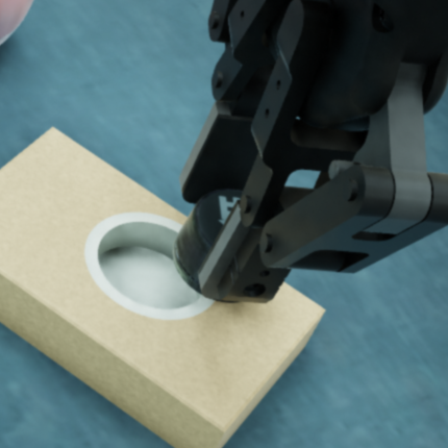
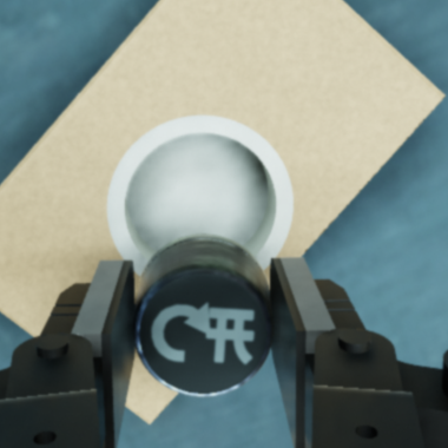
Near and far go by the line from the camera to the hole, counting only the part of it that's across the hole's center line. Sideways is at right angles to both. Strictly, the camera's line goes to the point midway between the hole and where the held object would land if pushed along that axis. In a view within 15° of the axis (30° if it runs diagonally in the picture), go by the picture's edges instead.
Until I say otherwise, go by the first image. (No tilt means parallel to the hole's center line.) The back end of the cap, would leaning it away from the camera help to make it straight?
Yes
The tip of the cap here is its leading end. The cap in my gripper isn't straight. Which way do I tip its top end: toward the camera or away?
Away from the camera.
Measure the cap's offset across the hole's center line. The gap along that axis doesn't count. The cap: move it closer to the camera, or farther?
Closer
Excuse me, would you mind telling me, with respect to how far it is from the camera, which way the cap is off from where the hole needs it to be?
Too far from the camera
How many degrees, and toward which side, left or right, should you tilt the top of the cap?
2 degrees, left
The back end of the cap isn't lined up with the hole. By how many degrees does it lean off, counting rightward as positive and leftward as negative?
+2°
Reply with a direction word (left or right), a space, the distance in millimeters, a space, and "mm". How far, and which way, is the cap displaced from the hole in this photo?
right 18 mm
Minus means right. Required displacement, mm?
18 mm
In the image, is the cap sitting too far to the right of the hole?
Yes
